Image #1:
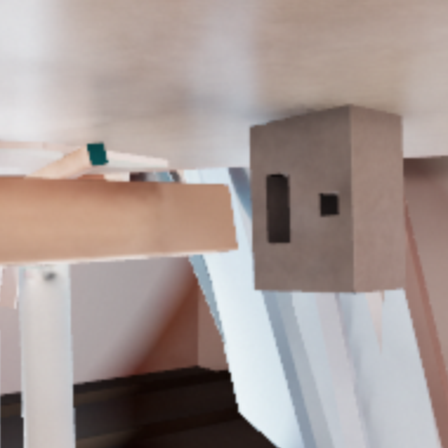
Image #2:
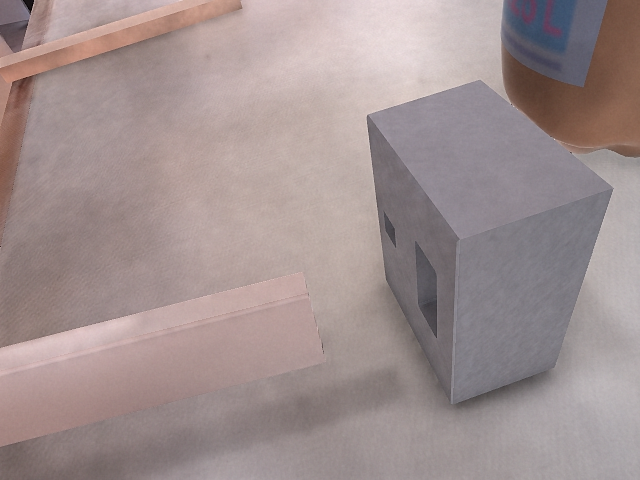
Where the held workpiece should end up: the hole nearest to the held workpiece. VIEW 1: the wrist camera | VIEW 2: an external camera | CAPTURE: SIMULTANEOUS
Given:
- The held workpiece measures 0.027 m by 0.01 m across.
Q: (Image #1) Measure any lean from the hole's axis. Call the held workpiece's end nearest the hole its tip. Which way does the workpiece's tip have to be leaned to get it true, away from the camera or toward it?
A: Toward

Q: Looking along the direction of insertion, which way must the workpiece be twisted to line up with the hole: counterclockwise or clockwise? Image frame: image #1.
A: clockwise

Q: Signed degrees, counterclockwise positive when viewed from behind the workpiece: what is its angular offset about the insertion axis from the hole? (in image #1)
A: +7

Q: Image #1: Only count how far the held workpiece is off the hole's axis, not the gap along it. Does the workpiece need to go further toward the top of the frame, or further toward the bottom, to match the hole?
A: Further toward the top

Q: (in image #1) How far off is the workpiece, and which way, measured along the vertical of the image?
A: 5 mm toward the bottom

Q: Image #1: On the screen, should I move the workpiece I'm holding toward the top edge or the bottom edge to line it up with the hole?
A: top
